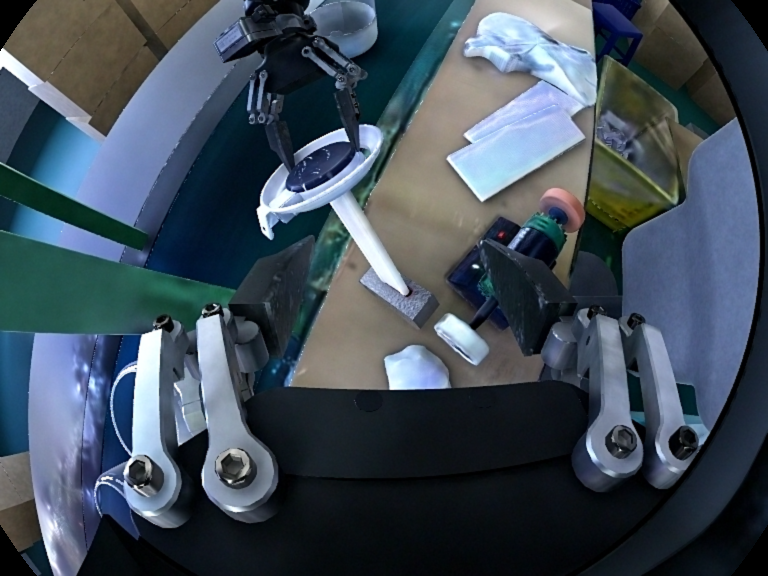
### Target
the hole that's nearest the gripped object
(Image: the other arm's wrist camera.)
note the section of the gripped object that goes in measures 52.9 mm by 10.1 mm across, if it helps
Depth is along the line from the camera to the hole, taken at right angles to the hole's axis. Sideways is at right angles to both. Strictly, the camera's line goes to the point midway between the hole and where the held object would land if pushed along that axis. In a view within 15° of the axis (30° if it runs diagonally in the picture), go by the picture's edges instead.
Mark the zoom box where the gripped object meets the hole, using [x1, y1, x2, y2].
[290, 180, 430, 320]
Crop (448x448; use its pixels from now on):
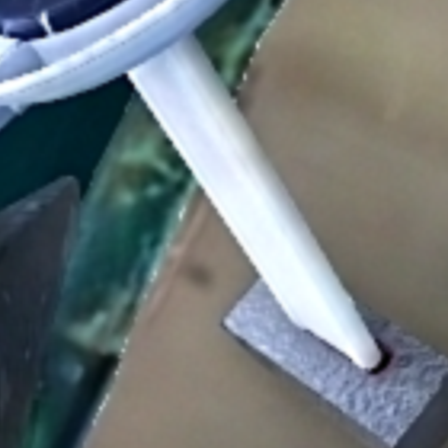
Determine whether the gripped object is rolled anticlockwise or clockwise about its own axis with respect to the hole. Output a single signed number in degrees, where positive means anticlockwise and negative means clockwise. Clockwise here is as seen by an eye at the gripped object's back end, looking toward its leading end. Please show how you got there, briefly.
Across its leading end, its midline runs from (327,345) to (343,328)
Matched to the hole, that would run from (327,345) to (343,328)
So it's rolled about 0°
Final answer: 0
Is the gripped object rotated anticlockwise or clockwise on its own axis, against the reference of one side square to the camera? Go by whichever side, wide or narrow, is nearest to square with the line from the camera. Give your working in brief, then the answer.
Across its leading end, its midline runs from (327,345) to (343,328)
Square to the camera, that would run from (325,343) to (345,330)
So it's rolled about 19° anticlockwise
Final answer: anticlockwise
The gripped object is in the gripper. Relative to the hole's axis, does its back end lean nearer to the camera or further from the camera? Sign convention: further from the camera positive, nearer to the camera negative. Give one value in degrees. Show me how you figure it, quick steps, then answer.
Leading end at (335,336)
50 mm back along its center line: (288,261)
If it were straight, that would be at (285,275)
The difference has a component of 9.4 px further from the camera
At about 1.96 px/mm, that's 9.4 / 1.96 = 4.8 mm
Its back end leans asin(4.8 / 50) = 6° that way, so its leading end points nearer to the camera
Final answer: 6
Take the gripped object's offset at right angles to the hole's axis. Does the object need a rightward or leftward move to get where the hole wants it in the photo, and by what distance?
Rightward, 2.4 mm
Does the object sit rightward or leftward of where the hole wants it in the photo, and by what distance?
Leftward, 2.4 mm
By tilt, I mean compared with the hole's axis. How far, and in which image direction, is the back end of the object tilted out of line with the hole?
5° to the right
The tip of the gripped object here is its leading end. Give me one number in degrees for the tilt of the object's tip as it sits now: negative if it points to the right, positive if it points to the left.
+5°
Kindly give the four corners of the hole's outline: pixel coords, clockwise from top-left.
(306,293), (398,352), (377,378), (286,317)
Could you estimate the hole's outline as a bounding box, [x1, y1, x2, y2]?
[286, 293, 398, 378]
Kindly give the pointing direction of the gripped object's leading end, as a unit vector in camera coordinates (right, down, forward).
[0.38, 0.57, 0.73]
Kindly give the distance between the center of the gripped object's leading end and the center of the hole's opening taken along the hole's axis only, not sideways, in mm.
3.4
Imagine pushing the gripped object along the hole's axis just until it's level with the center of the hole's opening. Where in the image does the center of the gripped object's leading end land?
(338,340)
